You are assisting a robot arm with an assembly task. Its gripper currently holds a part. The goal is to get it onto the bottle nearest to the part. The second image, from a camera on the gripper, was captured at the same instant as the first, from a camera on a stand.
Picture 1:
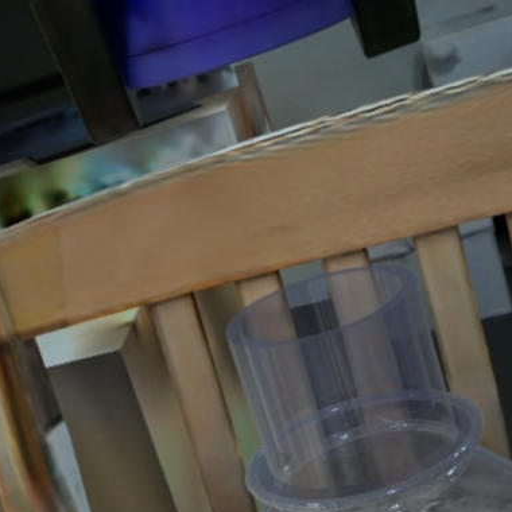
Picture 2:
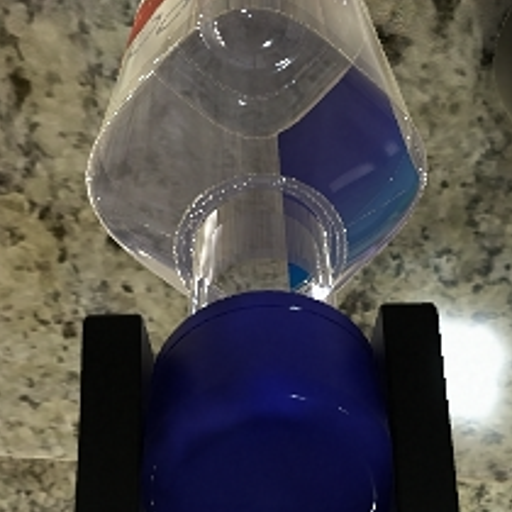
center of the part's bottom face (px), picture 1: (242, 48)
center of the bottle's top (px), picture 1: (319, 304)
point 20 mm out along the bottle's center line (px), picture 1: (275, 159)
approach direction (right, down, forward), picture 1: [0.33, 0.89, 0.32]
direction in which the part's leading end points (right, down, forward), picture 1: [0.32, 0.90, 0.28]
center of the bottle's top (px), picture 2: (263, 312)
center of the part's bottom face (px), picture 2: (266, 388)
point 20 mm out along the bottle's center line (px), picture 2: (266, 385)
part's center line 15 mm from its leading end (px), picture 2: (269, 460)
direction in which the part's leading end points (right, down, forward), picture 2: [-0.07, -0.43, 0.90]
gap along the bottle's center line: 33 mm
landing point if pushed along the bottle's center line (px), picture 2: (261, 265)
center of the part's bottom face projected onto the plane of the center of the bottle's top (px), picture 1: (312, 283)

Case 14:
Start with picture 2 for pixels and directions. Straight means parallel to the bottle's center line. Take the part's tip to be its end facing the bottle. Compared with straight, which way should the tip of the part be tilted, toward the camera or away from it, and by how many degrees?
Toward the camera, 2°

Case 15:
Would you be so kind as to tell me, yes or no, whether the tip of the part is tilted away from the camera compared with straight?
Yes

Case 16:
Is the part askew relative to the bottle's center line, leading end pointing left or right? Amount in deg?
0°

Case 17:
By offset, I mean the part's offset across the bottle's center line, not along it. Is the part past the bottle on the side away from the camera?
No

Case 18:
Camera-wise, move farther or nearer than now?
Farther

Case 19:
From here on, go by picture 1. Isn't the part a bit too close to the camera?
No

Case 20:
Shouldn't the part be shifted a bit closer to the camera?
Yes
